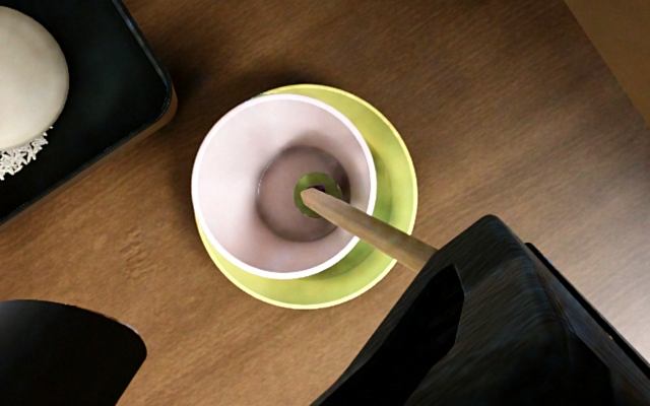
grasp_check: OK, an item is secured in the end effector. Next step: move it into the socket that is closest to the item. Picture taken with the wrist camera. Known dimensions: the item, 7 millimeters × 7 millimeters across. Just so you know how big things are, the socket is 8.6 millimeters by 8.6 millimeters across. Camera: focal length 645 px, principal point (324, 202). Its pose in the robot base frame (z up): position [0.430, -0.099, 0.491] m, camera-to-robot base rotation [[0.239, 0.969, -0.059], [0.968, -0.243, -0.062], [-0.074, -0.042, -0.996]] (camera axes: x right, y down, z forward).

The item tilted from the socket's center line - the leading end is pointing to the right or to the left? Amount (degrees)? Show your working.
Leading end at (308, 196)
50 mm back along its center line: (326, 205)
If it were straight, that would be at (296, 189)
The difference has a component of 29.8 px to the right
At about 2.51 px/mm, that's 29.8 / 2.51 = 11.9 mm
Its rear end leans asin(11.9 / 50) = 14° that way, so its leading end points to the left
=> left, 14 degrees
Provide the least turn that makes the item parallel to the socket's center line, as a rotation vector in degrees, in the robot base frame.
[12, -11, 0]
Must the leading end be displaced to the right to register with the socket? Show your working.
Leading end at (308, 196), socket at (316, 194)
Gap along the axis ≈ 5.3 mm
Pushed straight in, it lands at (309, 196)
Its miss has a component of 6.6 px to the left
Scale that way ≈ 2.07 px/mm
Offset = 6.6 / 2.07 = 3.2 mm
=> yes
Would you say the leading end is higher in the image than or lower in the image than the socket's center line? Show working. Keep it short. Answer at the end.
Leading end at (308, 196), socket at (316, 194)
Gap along the axis ≈ 5.3 mm
Pushed straight in, it lands at (309, 196)
Its miss has a component of 1.9 px toward the bottom of the picture
Scale that way ≈ 2.07 px/mm
Offset = 1.9 / 2.07 = 0.9 mm
=> lower
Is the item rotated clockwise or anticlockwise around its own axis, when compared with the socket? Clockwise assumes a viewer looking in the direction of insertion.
anticlockwise
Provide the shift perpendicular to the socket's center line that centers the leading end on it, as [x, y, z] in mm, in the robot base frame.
[-0.1, 3.3, 0.0]
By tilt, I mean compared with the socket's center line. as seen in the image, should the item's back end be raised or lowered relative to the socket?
it should be raised.
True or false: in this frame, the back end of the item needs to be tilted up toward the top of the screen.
True
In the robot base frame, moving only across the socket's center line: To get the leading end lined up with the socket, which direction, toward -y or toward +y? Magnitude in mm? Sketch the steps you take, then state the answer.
Move to the right ≈ 3.2 mm, along [0.24, 0.97, 0.00]
Move toward the bottom of the picture ≈ -0.9 mm, along [0.97, -0.24, 0.00]
y: 3.2 × 0.97 + -0.9 × -0.24 = 3.3 mm
=> +y, 3.3 mm
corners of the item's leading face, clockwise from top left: (299, 191), (313, 186), (317, 200), (304, 205)
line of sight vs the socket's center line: 6 degrees
